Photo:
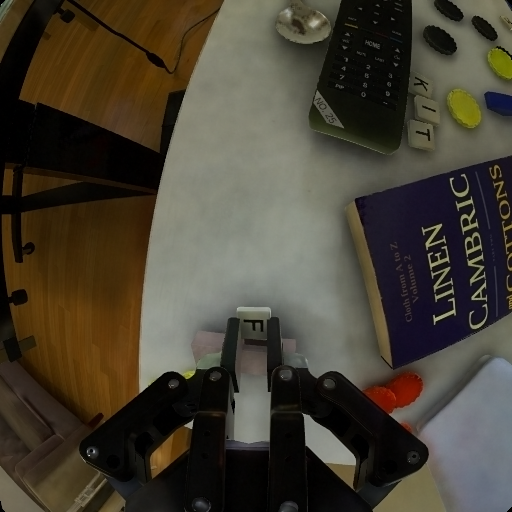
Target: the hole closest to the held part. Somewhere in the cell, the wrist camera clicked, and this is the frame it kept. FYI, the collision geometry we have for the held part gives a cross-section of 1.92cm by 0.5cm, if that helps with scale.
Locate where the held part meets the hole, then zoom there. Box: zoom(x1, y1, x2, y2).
zoom(200, 290, 300, 390)
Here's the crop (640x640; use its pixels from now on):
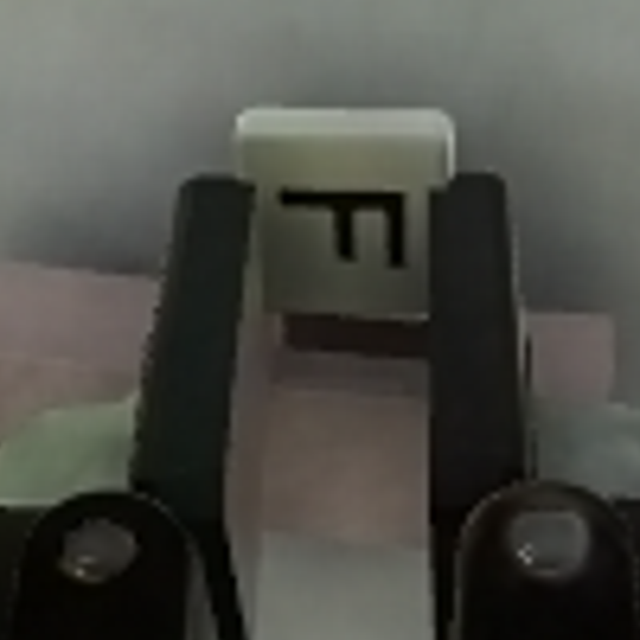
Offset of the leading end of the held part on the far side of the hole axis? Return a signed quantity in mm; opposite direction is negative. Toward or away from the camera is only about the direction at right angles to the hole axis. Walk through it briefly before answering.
Leading end at [348, 305], hole at [375, 337]
Gap along the axis ≈ 9.4 mm
Pushed straight in, it lands at [351, 378]
Its miss has a component of 40.3 px towards the camera
Scale that way ≈ 6.85 px/mm
Offset = 40.3 / 6.85 = 5.9 mm
Answer: -5.9
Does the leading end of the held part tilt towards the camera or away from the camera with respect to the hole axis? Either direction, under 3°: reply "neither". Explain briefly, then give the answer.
If it were straight, the held part would be seen about 49° from end-on
It's seen about 58° from end-on
Its back end leans 58 - 49 = 9° away from the camera, so its leading end points towards the camera
Answer: Towards
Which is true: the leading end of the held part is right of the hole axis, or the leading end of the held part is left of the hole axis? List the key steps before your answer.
Leading end at [348, 305], hole at [375, 337]
Gap along the axis ≈ 9.4 mm
Pushed straight in, it lands at [351, 378]
Its miss has a component of 24.9 px left
Scale that way ≈ 10.33 px/mm
Offset = 24.9 / 10.33 = 2.4 mm
Answer: Left
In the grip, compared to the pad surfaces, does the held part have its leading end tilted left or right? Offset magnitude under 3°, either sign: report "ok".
ok
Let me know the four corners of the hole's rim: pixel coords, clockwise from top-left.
[281, 309], [479, 326], [472, 364], [269, 346]
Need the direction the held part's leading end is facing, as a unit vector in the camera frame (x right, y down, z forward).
[0.03, 0.97, 0.23]
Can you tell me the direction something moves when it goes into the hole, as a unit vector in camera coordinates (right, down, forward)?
[0.03, 0.93, 0.37]
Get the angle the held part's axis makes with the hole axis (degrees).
8°
